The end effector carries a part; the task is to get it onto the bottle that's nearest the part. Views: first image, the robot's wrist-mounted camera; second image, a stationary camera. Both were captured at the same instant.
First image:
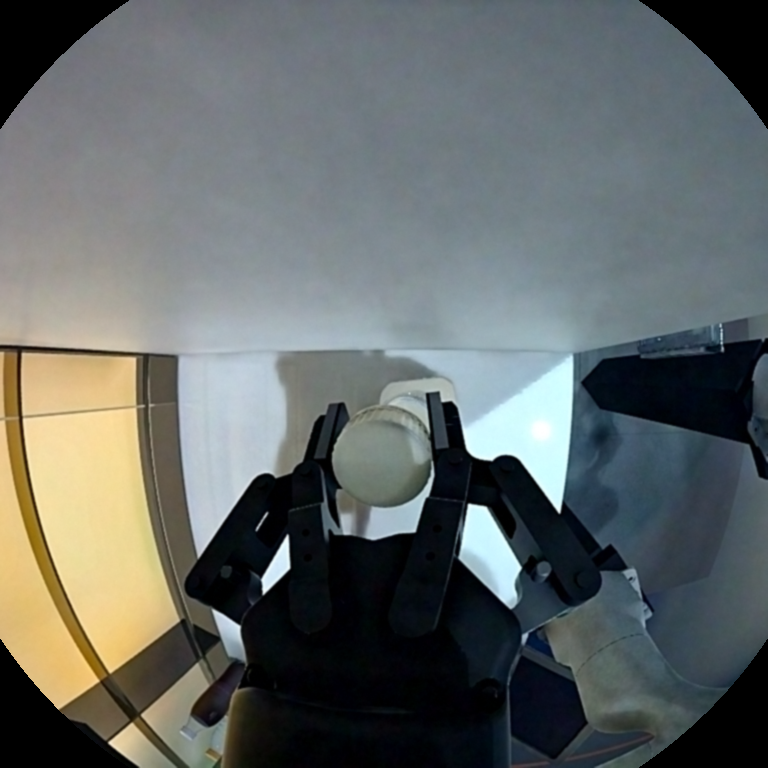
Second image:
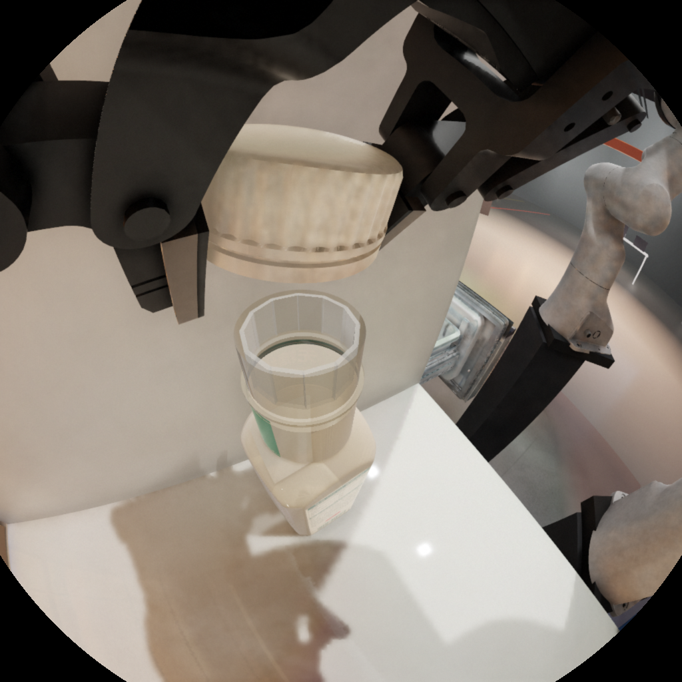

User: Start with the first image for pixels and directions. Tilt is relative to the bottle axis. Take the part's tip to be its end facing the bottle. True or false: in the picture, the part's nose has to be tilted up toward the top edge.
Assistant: False

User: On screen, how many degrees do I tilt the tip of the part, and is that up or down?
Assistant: 10°, down

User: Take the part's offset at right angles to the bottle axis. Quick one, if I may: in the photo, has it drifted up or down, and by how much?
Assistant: Down, 2.1 mm

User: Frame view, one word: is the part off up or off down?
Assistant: down

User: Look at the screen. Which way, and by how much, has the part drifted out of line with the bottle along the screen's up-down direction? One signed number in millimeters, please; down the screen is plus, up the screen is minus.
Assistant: +2.1 mm

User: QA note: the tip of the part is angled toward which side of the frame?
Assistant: Left

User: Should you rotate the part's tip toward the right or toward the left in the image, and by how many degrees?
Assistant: Toward the right, 5°

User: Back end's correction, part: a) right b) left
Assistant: b

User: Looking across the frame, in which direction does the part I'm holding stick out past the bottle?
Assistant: To the left.

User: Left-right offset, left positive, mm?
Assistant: 3.5 mm

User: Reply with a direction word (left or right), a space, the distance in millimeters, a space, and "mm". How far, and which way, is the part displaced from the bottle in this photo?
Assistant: left 3.5 mm
